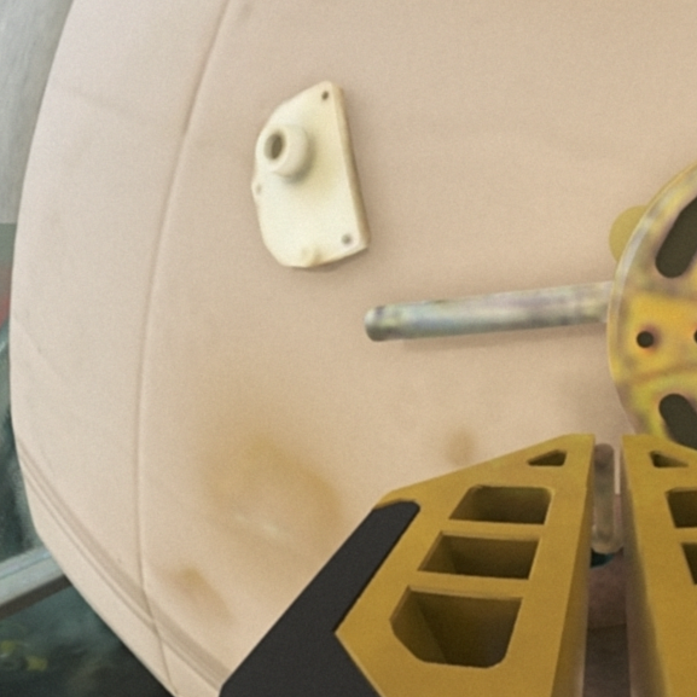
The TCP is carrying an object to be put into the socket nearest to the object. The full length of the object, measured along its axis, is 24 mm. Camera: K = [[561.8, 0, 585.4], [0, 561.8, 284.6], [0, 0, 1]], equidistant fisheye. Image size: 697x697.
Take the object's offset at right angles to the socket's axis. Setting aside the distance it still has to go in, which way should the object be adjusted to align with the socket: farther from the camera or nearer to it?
Nearer

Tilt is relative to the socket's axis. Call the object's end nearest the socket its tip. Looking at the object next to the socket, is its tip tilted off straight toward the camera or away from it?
Its tip is tilted off away from the camera.

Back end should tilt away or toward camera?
away

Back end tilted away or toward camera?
toward

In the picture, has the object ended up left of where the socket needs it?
No
